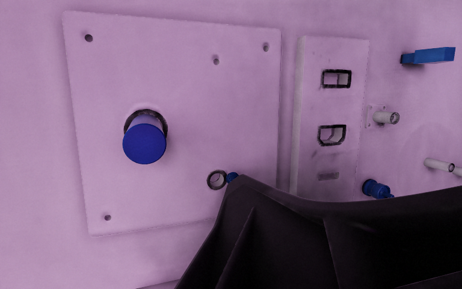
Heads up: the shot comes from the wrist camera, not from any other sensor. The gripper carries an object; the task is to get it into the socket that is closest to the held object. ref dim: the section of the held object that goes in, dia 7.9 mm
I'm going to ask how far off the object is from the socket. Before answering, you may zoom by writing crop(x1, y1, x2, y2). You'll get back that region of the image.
crop(190, 130, 290, 230)
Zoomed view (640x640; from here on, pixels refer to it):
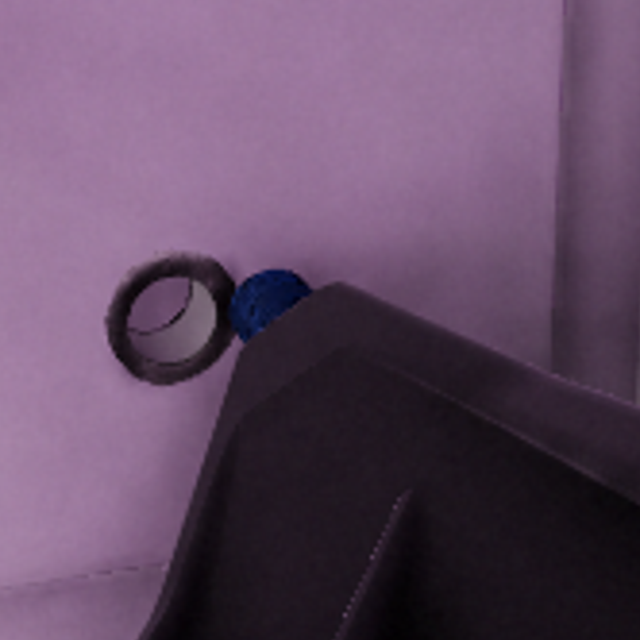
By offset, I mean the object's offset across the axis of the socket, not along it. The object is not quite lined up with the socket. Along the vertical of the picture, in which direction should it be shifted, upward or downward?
Downward
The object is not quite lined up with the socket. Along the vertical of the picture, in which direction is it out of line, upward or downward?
Upward
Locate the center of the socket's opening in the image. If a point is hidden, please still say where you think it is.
(173, 321)
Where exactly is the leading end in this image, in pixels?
(269, 306)
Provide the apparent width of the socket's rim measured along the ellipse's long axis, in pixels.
94 px
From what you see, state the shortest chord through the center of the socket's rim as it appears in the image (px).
84 px
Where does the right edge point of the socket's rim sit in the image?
(218, 316)
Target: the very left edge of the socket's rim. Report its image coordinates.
(127, 326)
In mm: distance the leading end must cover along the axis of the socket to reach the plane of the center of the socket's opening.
1.5 mm
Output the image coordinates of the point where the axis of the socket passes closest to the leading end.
(177, 326)
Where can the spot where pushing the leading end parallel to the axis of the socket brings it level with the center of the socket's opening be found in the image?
(264, 301)
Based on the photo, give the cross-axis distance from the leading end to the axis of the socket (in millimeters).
9.0 mm
